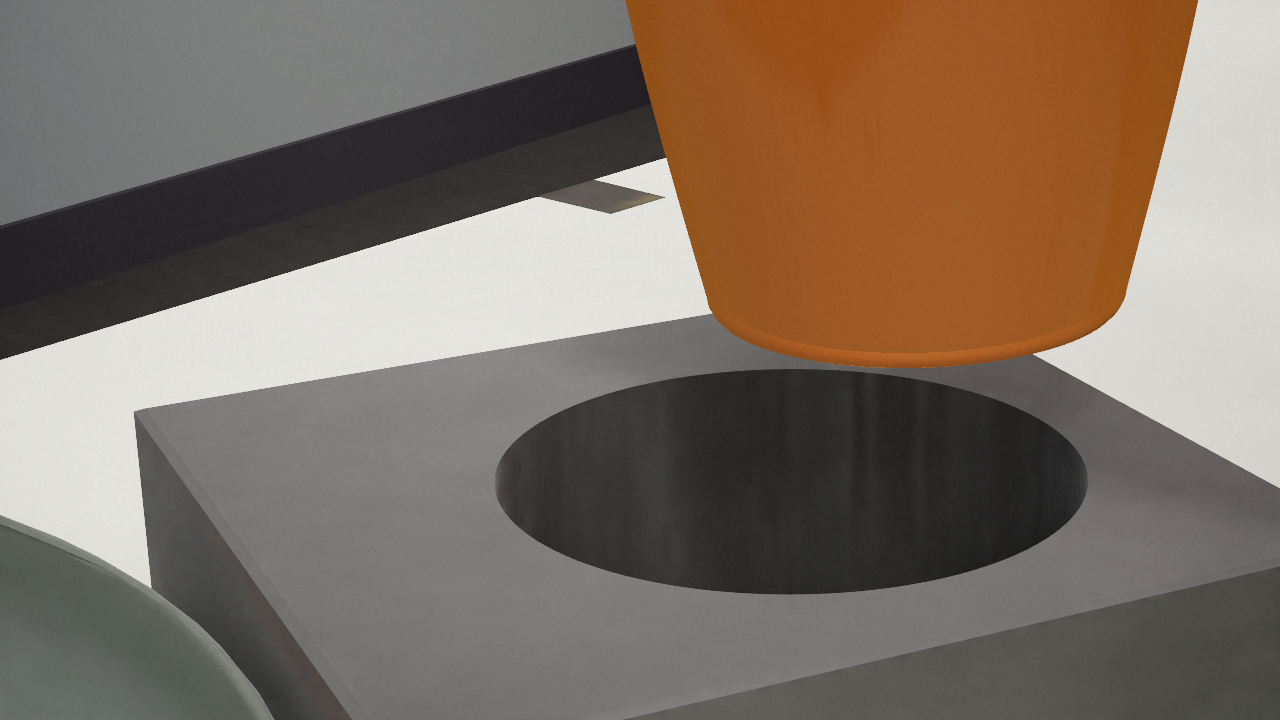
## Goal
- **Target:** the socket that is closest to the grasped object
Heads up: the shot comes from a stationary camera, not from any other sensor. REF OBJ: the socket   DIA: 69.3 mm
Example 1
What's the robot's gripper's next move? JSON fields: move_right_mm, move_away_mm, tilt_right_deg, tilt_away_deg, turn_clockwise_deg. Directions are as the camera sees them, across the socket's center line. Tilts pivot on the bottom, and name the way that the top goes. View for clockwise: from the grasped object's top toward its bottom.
{"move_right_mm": -15.1, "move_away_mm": -25.2, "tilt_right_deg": 2, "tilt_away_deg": 0, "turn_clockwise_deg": 0}
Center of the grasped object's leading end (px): [915, 304]
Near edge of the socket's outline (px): [780, 595]
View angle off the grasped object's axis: 72°
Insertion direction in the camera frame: [0.02, 0.94, 0.34]
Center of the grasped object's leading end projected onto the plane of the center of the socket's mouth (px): [913, 394]
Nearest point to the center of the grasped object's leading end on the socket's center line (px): [788, 372]
